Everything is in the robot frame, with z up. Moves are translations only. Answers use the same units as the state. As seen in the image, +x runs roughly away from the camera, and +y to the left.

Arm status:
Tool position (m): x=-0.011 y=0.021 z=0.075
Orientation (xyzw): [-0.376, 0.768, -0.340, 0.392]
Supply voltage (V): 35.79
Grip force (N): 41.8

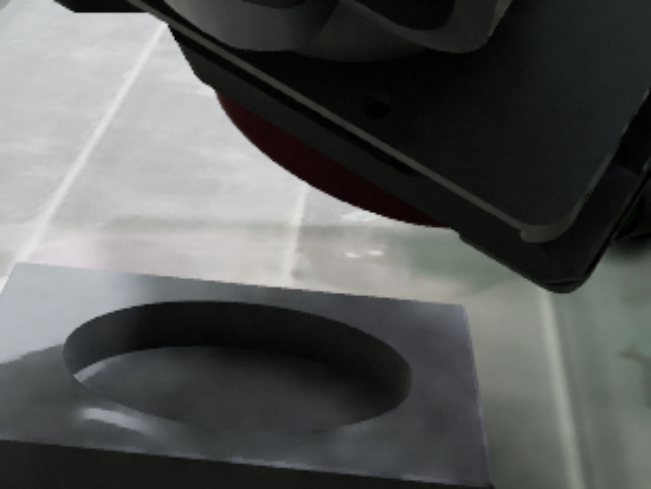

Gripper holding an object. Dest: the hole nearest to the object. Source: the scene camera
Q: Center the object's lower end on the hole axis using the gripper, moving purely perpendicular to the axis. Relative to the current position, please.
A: x=-0.024 y=0.023 z=0.000
